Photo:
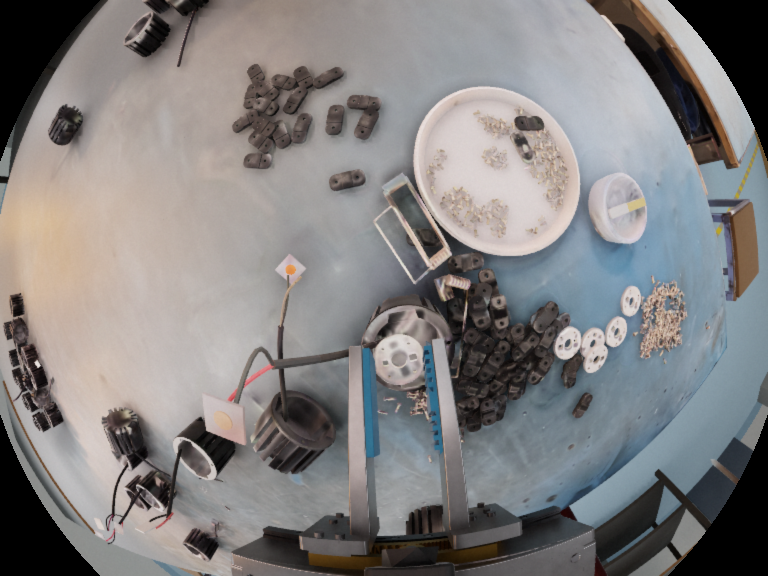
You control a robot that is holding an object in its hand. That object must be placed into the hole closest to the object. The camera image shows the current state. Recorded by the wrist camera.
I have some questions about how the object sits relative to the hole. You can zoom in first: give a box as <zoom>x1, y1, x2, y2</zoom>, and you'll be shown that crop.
<zoom>300, 260, 480, 440</zoom>
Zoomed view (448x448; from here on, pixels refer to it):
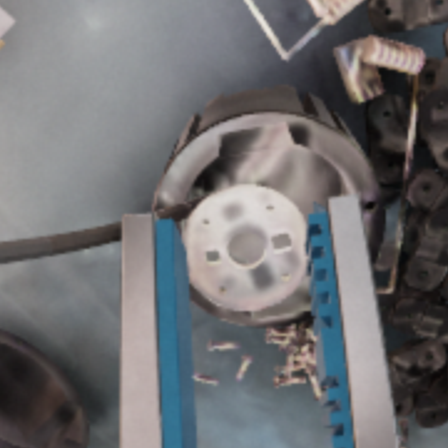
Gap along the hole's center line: 10.9 mm
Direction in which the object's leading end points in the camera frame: [0.05, -0.02, 1.00]
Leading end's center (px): (246, 247)
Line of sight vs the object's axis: 16 degrees
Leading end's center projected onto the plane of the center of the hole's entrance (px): (246, 228)
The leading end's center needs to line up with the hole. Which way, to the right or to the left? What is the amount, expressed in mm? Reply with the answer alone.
Right, 4.9 mm
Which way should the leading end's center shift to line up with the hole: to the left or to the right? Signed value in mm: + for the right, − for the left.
4.9
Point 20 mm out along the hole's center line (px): (271, 263)
